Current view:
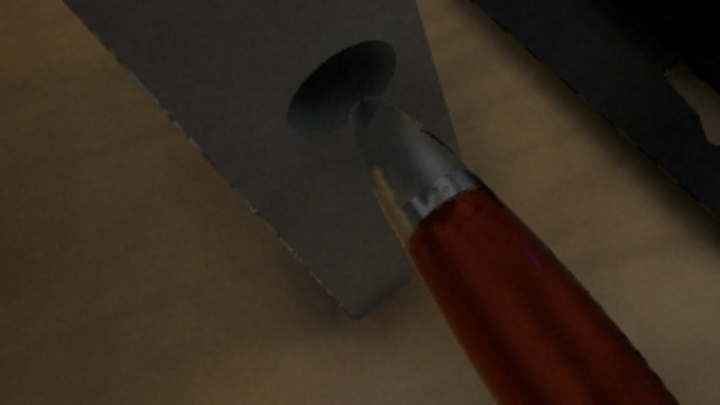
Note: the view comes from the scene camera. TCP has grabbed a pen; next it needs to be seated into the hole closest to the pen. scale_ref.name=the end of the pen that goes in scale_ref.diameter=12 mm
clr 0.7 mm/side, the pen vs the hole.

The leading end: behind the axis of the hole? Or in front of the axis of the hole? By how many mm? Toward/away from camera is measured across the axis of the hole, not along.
0.4 mm behind

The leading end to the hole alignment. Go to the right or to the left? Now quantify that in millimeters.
0.4 mm left

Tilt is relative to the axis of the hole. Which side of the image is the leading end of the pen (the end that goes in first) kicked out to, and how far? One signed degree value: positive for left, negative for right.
-4°

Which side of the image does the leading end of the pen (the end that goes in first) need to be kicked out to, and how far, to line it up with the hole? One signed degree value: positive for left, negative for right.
4°
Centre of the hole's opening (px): [343, 89]
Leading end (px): [363, 107]
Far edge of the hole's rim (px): [363, 112]
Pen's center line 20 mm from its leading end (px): [479, 260]
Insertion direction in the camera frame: [-0.67, -0.67, 0.33]
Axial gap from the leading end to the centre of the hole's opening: 2.7 mm
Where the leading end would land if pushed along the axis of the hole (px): [347, 88]
